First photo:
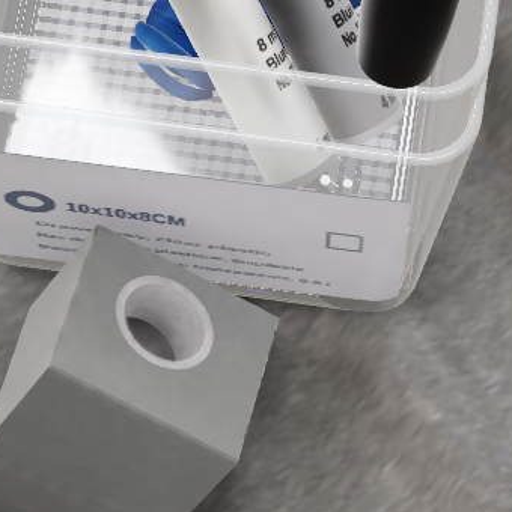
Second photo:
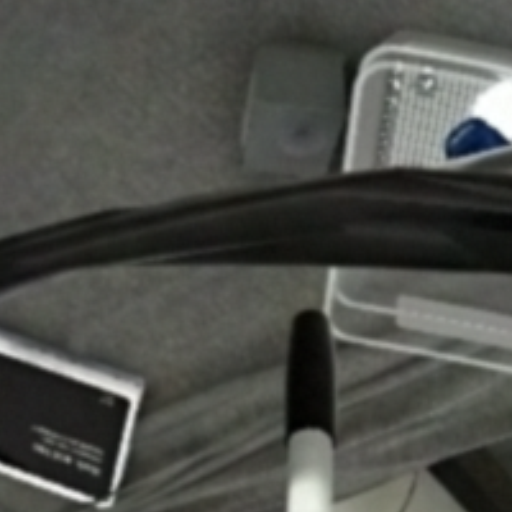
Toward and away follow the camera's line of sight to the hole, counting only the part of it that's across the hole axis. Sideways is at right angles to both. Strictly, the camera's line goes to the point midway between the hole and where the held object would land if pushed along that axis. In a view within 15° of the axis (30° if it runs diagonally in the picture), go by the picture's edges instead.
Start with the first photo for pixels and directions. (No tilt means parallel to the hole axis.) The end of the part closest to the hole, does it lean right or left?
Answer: It leans right.
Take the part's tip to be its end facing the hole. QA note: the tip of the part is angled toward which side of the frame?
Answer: Right
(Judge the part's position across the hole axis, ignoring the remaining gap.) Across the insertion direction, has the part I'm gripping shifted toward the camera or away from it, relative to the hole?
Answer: It has shifted away from the camera.
